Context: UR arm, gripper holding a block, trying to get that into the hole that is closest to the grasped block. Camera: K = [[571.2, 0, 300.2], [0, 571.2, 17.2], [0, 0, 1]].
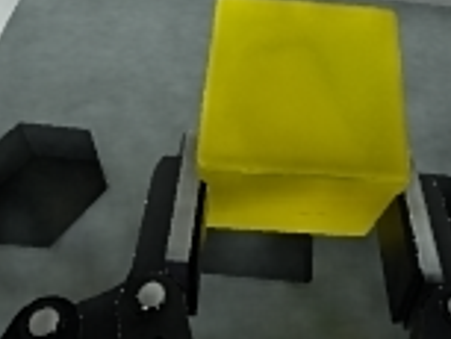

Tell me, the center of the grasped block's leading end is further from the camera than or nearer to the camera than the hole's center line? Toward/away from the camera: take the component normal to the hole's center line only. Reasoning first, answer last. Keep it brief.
Leading end at (286, 152), hole at (242, 201)
Gap along the axis ≈ 30.0 mm
Pushed straight in, it lands at (277, 194)
Its miss has a component of 12.1 px further from the camera
Scale that way ≈ 2.68 px/mm
Offset = 12.1 / 2.68 = 4.5 mm
Final answer: Further
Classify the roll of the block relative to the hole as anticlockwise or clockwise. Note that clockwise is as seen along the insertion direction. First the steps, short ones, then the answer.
Across its leading end, its midline runs from (208, 147) to (361, 158)
Matched to the hole, that would run from (208, 144) to (361, 160)
So it's rolled about 2° anticlockwise
Final answer: Anticlockwise
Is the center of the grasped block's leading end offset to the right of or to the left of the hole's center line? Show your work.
Leading end at (286, 152), hole at (242, 201)
Gap along the axis ≈ 30.0 mm
Pushed straight in, it lands at (277, 194)
Its miss has a component of 33.2 px to the right
Scale that way ≈ 2.81 px/mm
Offset = 33.2 / 2.81 = 11.8 mm
Final answer: Right
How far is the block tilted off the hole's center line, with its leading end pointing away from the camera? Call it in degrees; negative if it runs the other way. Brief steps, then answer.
If it were straight, the block would be seen about 29° from end-on
It's seen about 22° from end-on
Its rear end leans 29 - 22 = 7° nearer to the camera, so its leading end points further from the camera
Final answer: +7
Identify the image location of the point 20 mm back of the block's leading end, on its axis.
(293, 126)
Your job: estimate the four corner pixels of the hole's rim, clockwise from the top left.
(183, 130), (316, 144), (312, 283), (153, 269)
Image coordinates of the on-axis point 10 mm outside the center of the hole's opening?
(244, 188)
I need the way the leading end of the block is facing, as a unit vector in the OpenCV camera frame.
[-0.12, 0.57, 0.81]
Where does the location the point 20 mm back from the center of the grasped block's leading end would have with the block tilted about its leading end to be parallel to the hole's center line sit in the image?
(293, 119)
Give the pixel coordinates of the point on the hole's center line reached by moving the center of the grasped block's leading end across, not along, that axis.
(247, 159)
